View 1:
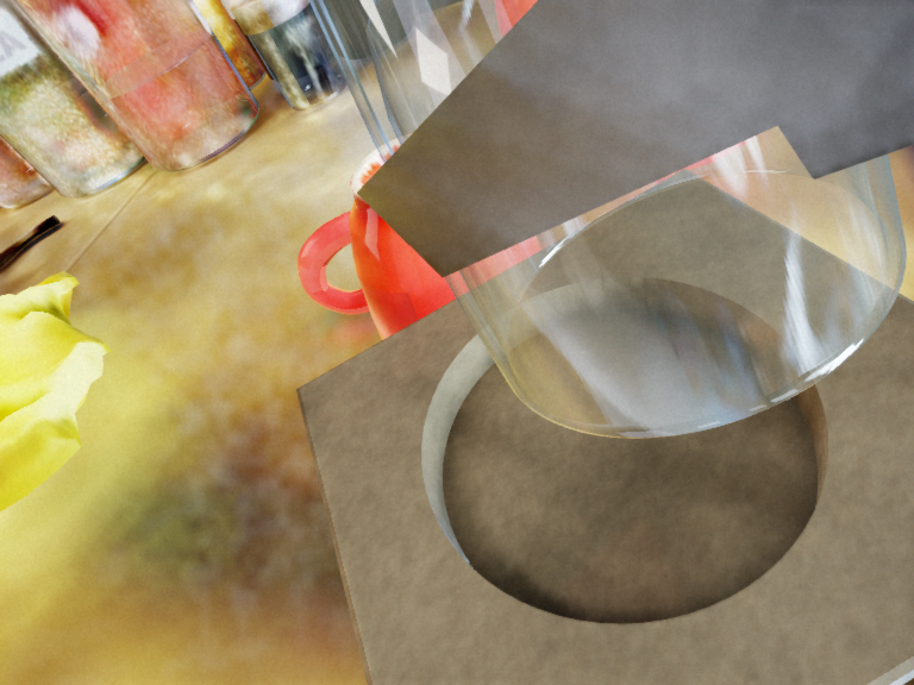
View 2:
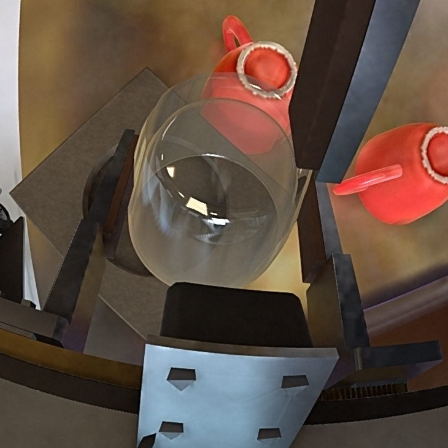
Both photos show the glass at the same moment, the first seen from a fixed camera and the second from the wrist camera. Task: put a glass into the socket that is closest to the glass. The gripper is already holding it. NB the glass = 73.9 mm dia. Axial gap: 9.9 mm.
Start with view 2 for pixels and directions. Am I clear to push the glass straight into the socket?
Not yet. Swing the glass's tail end 3° to the left and 14° toward the bottom of the picture, pivoting on its leading end. Shift the glass 26 mm to the left and 8 mm toward the top of the picture. Then guide it straight in.
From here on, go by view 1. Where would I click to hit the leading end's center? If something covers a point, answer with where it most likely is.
(667, 287)
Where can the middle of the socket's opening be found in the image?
(599, 414)
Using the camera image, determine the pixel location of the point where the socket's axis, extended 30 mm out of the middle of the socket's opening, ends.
(570, 314)
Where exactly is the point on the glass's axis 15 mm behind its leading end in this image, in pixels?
(642, 228)
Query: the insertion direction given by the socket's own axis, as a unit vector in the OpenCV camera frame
[0.33, 0.62, 0.71]
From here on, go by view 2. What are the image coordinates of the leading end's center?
(206, 220)
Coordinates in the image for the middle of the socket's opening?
(154, 204)
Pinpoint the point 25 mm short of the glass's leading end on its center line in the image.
(212, 201)
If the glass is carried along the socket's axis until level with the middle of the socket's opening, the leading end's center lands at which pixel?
(205, 221)
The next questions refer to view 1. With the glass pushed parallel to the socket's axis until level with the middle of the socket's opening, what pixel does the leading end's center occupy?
(670, 319)
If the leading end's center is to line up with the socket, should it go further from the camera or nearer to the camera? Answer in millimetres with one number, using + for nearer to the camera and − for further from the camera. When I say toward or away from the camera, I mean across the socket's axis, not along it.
+21
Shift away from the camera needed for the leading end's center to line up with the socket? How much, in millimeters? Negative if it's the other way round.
-21
